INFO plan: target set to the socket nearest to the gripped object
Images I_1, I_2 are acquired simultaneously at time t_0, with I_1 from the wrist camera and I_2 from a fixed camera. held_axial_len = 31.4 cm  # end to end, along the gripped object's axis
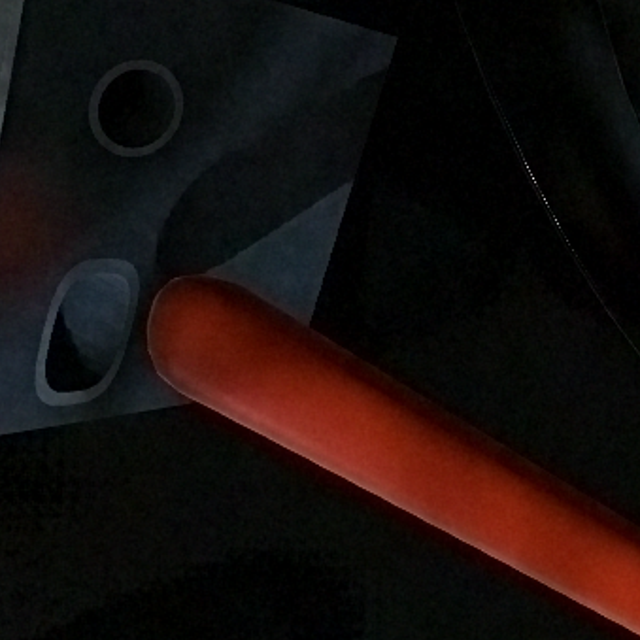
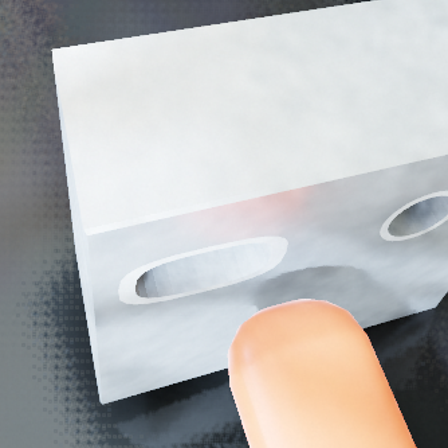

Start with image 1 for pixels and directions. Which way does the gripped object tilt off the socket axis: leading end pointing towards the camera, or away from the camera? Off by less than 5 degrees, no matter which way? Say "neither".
neither
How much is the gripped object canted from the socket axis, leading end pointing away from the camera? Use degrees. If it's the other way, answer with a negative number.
1
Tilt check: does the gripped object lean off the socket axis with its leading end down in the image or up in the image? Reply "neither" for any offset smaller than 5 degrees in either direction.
neither
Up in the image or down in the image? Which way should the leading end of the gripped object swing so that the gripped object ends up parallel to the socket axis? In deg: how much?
down, 1 degree
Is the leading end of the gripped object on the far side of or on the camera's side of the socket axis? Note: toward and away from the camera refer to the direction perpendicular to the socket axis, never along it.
camera's side
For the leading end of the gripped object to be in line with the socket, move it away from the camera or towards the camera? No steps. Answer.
away
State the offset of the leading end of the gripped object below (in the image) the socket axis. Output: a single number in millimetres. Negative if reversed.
-7.1
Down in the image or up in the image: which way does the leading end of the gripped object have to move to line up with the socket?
down
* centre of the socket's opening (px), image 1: [88, 333]
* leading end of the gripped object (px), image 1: [164, 312]
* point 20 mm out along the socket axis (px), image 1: [254, 422]
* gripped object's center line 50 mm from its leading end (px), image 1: [540, 525]
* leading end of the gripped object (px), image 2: [280, 310]
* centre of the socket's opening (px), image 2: [205, 270]
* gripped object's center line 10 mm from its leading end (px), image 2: [314, 398]
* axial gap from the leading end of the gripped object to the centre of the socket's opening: 6.7 mm
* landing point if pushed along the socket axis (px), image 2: [261, 259]
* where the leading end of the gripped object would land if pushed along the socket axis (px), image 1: [106, 281]
